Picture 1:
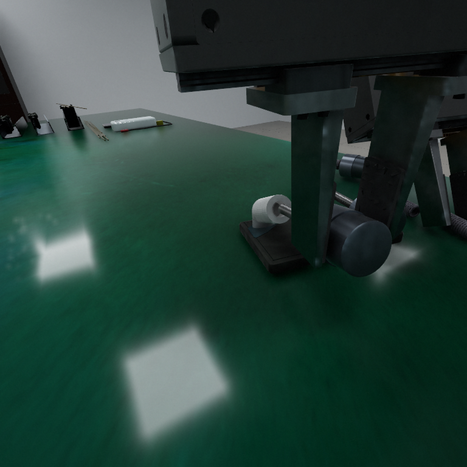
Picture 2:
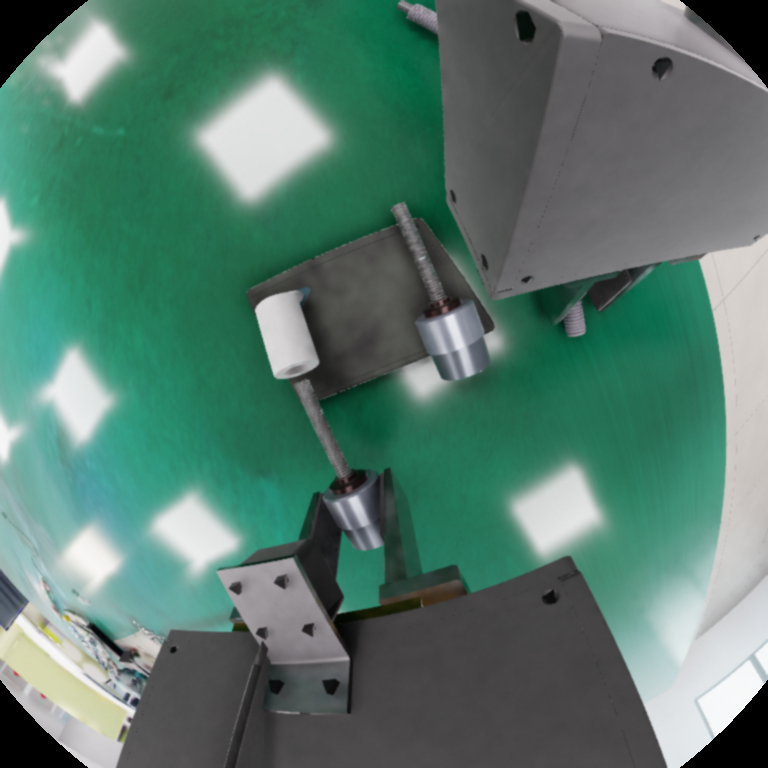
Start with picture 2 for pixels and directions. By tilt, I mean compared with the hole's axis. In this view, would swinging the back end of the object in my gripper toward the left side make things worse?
No
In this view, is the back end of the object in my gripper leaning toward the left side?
No
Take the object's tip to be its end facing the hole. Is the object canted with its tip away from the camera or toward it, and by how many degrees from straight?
Tip toward the camera, 14°
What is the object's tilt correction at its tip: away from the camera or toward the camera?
The tip needs 14° away from the camera.
